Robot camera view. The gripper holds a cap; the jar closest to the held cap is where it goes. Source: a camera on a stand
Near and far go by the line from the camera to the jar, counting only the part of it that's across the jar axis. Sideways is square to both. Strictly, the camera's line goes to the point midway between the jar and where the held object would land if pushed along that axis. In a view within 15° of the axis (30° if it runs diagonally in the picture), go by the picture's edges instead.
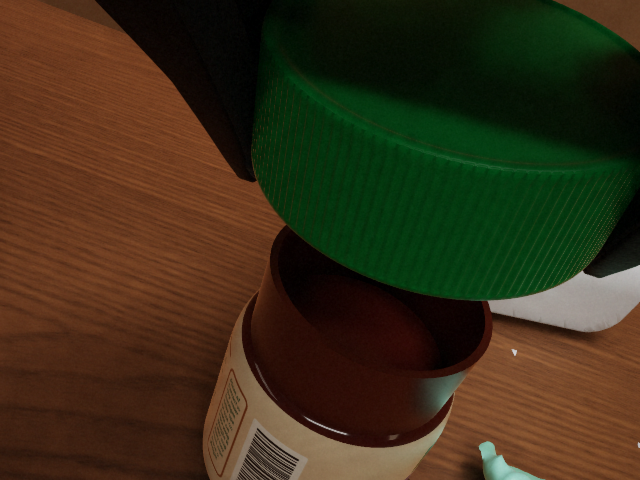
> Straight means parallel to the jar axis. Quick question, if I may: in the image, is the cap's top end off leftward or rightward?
It is off 6° leftward.

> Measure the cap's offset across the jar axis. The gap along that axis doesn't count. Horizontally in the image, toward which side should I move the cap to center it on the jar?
The right.

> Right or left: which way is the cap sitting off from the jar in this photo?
left

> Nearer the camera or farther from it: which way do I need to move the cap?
Farther from it.

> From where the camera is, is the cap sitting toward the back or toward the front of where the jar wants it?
front

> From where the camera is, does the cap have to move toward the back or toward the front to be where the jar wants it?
back

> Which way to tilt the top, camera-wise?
Away from the camera.

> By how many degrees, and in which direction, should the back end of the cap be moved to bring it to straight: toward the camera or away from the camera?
9°, away from the camera
